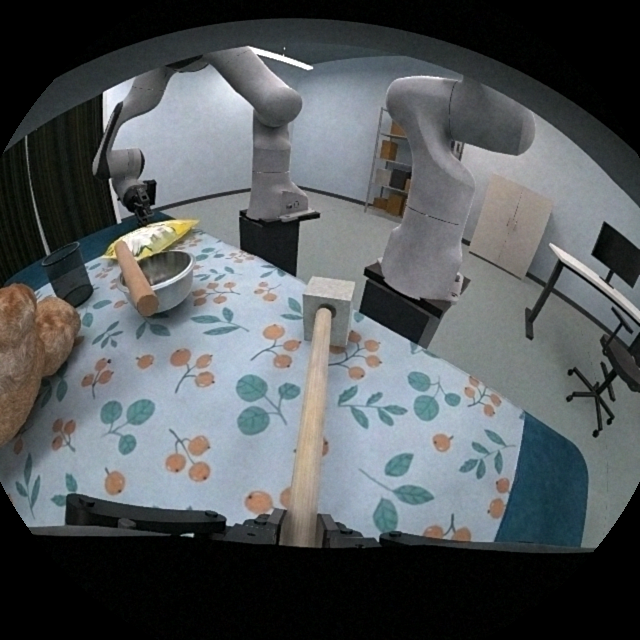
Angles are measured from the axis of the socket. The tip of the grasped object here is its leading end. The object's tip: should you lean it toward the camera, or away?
toward
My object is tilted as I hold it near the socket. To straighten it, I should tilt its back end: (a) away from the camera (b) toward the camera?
a
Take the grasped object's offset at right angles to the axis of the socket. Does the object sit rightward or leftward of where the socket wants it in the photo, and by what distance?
Leftward, 2 mm
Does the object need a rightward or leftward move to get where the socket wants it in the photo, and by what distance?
Rightward, 2 mm
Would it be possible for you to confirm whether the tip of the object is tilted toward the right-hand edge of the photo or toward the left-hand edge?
It is tilted toward the left-hand edge.
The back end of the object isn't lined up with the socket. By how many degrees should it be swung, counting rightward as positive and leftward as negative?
-8°
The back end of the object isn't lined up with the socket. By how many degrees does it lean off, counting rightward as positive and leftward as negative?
+8°
